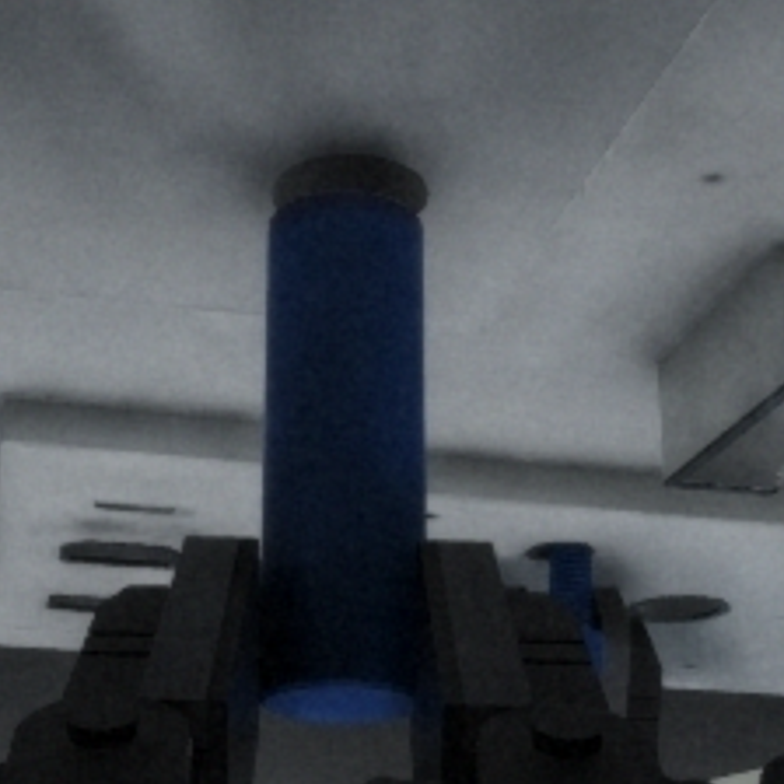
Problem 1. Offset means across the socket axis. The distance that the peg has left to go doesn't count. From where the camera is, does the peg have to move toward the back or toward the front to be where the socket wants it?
back
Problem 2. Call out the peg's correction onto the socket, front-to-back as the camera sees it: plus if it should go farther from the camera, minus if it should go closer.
+5.8 mm
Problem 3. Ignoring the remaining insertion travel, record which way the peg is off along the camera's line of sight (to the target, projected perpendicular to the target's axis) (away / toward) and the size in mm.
Toward, 5.8 mm
